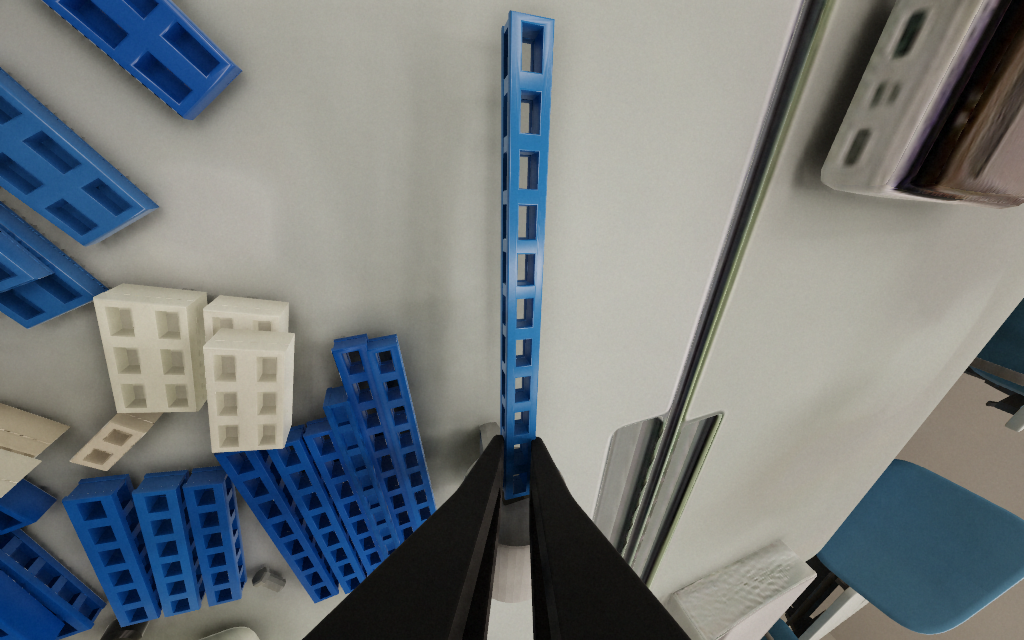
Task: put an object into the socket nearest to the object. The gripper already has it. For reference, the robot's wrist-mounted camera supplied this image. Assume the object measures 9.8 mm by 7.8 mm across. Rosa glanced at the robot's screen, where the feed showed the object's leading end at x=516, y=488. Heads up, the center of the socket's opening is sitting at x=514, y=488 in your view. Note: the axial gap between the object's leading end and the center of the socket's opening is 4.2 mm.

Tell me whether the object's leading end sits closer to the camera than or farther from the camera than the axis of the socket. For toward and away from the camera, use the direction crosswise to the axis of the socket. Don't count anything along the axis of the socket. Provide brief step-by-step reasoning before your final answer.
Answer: Leading end at x=516, y=488, socket at x=514, y=488
Gap along the axis ≈ 4.2 mm
Pushed straight in, it lands at x=515, y=496
Its miss has a component of 7.1 px closer to the camera
Scale that way ≈ 2.63 px/mm
Offset = 7.1 / 2.63 = 2.7 mm
Answer: closer
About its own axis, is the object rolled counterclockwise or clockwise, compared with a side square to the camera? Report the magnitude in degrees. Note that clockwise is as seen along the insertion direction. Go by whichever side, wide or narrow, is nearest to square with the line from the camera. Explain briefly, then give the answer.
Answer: Across its leading end, its midline runs from x=502, y=491 to x=529, y=484
Square to the camera, that would run from x=501, y=487 to x=530, y=488
So it's rolled about 18° counterclockwise
Answer: counterclockwise, 18°
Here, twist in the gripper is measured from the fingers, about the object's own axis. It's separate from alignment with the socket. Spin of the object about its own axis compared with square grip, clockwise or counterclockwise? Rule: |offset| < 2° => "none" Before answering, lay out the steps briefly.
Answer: Across its leading end, its midline runs from x=502, y=491 to x=529, y=484
Square in the fingers, that would run from x=501, y=487 to x=530, y=488
So it's rolled about 19° counterclockwise
Answer: counterclockwise
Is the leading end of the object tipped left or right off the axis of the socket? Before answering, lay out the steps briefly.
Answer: Leading end at x=516, y=488
50 mm back along its center line: x=519, y=355
If it were straight, that would be at x=524, y=366
The difference has a component of 6.5 px left
At about 3.53 px/mm, that's 6.5 / 3.53 = 1.8 mm
Its back end leans asin(1.8 / 50) = 2° that way, so its leading end points right
Answer: right
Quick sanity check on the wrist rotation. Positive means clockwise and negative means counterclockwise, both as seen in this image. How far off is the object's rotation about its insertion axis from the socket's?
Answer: 4°
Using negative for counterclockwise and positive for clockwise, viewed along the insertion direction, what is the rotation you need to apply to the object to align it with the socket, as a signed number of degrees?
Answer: -4°
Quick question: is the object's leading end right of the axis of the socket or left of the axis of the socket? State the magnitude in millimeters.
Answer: right, 0.4 mm
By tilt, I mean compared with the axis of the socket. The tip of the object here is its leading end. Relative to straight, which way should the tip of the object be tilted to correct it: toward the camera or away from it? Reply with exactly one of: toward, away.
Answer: away
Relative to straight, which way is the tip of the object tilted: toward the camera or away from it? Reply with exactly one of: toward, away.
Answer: toward
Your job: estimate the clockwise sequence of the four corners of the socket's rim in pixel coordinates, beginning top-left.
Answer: x=495, y=482, x=524, y=473, x=534, y=495, x=504, y=505
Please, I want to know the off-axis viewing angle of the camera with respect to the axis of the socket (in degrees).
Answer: 36°
